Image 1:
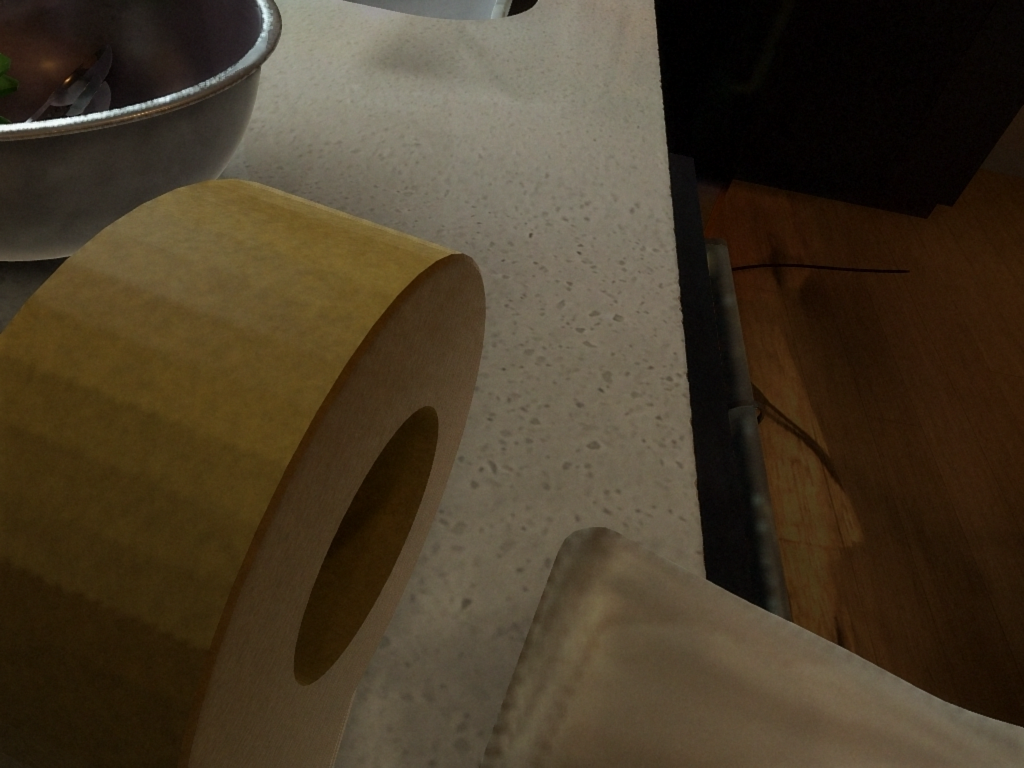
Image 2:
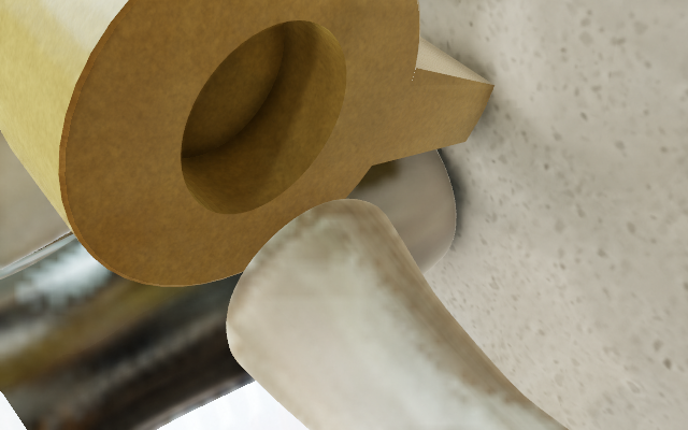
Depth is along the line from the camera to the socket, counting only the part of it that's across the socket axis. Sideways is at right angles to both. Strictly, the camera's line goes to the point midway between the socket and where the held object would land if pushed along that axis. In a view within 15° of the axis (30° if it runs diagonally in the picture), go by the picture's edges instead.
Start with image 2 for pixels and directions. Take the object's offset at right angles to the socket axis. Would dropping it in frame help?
No
